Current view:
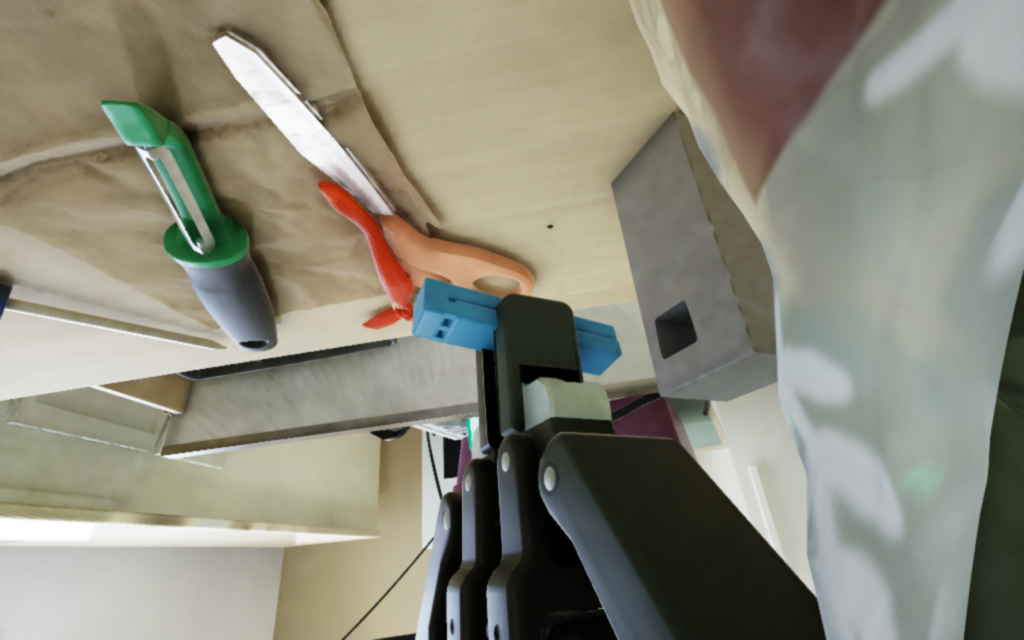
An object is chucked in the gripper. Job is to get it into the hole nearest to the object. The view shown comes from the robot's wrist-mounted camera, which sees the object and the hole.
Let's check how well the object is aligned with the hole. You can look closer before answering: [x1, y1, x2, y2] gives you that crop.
[550, 300, 750, 500]
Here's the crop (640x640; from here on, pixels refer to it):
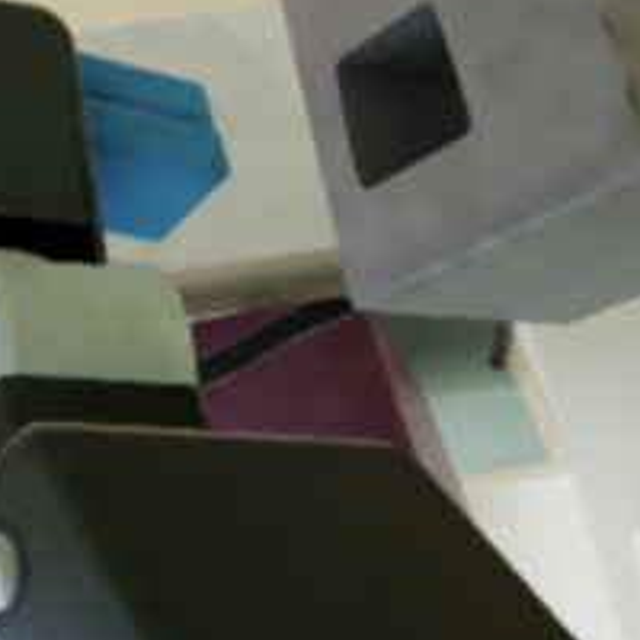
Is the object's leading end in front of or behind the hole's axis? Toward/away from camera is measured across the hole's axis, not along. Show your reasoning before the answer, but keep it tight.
Leading end at (189, 164), hole at (397, 96)
Gap along the axis ≈ 30.9 mm
Pushed straight in, it lands at (434, 193)
Its miss has a component of 49.7 px toward the viewer
Scale that way ≈ 6.93 px/mm
Offset = 49.7 / 6.93 = 7.2 mm
Answer: in front
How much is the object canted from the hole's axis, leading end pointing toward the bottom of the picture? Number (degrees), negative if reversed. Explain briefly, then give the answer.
Leading end at (189, 164)
10 mm back along its center line: (100, 144)
If it were straight, that would be at (101, 154)
The difference has a component of 9.3 px toward the top of the picture
At about 10.76 px/mm, that's 9.3 / 10.76 = 0.9 mm
Its rear end leans asin(0.9 / 10) = 5° that way, so its leading end points toward the bottom of the picture
Answer: 5
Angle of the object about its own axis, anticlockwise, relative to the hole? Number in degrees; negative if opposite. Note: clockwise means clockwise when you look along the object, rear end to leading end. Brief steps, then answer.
Across its leading end, its midline runs from (177, 118) to (202, 213)
Matched to the hole, that would run from (184, 112) to (195, 219)
So it's rolled about 12° anticlockwise
Answer: 12
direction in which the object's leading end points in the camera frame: [0.91, 0.21, 0.37]
